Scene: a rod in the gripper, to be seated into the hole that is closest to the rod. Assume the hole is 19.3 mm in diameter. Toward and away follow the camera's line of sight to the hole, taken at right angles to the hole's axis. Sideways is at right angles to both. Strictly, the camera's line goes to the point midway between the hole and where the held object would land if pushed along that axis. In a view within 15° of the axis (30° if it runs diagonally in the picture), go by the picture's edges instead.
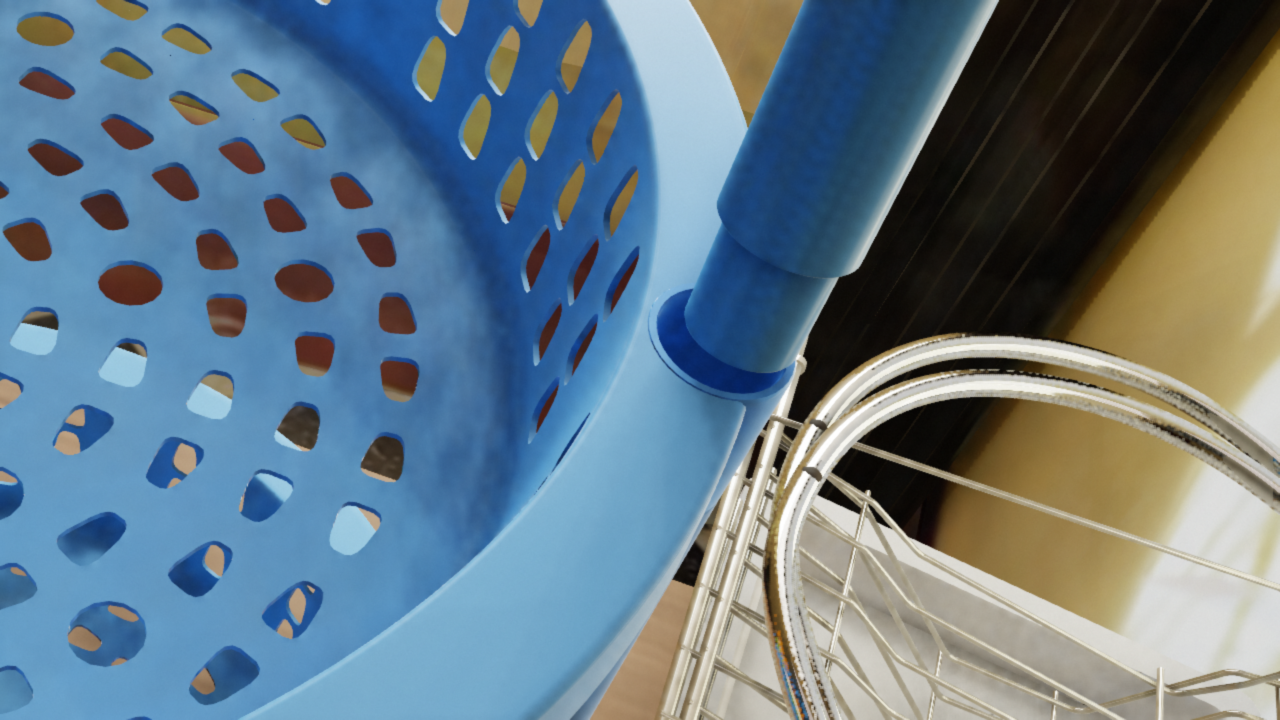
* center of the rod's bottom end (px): [739, 335]
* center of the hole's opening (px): [722, 339]
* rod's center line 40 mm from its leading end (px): [855, 92]
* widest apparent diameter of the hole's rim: 136 px
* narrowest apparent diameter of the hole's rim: 91 px
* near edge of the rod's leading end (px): [724, 364]
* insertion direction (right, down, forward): [-0.30, 0.65, 0.70]
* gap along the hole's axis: 2.0 mm
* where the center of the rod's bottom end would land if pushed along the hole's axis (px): [734, 344]
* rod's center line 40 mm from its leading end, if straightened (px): [853, 120]
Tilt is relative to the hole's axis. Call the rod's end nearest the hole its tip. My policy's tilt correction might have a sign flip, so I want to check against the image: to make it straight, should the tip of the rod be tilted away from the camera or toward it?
The tip should be tilted away from the camera.
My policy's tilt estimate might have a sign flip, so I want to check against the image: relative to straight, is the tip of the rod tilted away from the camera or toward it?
The tip is tilted toward the camera.
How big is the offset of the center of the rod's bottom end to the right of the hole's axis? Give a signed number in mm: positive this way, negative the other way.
1.8
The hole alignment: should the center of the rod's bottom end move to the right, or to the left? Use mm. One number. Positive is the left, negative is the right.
1.8
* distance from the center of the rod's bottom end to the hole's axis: 1.8 mm
